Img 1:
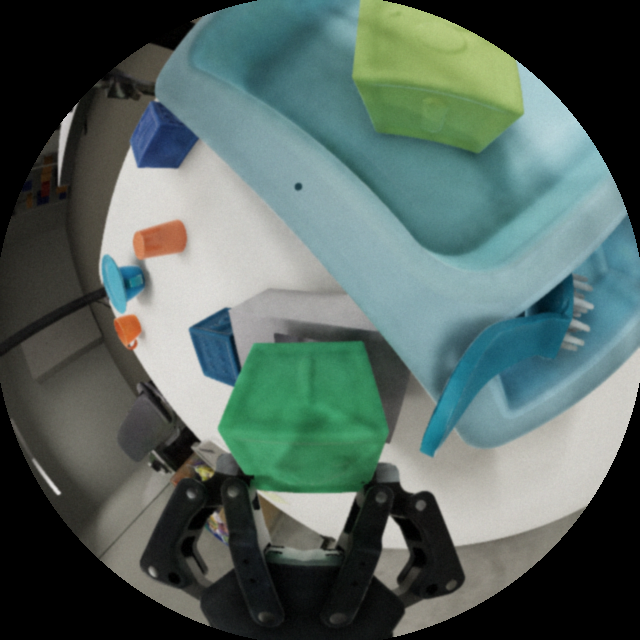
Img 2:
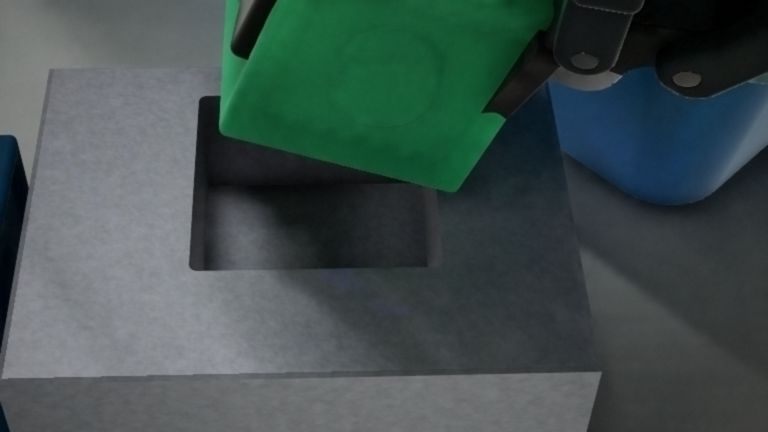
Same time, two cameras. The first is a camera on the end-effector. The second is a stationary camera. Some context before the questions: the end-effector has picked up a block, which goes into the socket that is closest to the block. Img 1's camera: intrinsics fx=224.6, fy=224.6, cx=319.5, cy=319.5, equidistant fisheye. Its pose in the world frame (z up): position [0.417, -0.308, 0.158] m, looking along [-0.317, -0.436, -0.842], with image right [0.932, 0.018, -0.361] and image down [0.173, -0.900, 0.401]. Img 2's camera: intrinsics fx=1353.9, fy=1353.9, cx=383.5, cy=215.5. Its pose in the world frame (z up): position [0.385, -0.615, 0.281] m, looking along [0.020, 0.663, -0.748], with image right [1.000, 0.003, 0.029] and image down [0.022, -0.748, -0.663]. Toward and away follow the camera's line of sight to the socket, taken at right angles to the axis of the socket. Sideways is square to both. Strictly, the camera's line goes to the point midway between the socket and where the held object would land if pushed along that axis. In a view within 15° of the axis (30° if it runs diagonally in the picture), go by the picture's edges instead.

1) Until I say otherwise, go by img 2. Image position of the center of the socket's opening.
[315, 176]
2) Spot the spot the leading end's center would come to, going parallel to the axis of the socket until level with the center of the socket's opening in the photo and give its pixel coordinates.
[337, 139]
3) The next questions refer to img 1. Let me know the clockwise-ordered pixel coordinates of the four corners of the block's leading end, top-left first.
[252, 341], [363, 339], [356, 412], [269, 412]
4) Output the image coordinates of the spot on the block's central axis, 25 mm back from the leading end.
[308, 418]
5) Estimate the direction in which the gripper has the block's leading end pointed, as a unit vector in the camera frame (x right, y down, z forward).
[0.00, -0.45, 0.89]
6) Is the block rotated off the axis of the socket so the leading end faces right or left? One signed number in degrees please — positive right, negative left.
-20
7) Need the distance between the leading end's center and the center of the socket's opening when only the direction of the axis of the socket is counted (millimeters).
19 mm
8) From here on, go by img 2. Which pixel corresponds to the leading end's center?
[338, 78]
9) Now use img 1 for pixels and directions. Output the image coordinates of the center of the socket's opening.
[315, 375]
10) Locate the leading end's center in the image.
[310, 382]
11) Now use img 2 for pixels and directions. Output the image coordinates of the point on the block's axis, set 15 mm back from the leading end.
[363, 32]
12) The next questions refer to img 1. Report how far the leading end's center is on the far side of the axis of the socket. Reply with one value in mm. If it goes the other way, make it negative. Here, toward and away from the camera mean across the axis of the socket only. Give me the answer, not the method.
-13
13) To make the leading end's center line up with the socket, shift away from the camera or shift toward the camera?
Away
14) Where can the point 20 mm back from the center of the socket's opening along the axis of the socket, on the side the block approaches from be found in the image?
[302, 395]
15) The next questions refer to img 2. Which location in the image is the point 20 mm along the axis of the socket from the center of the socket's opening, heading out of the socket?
[314, 113]
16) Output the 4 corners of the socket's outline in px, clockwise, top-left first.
[199, 95], [426, 93], [443, 266], [188, 271]
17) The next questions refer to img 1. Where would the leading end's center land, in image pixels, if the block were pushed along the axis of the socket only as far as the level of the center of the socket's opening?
[322, 362]
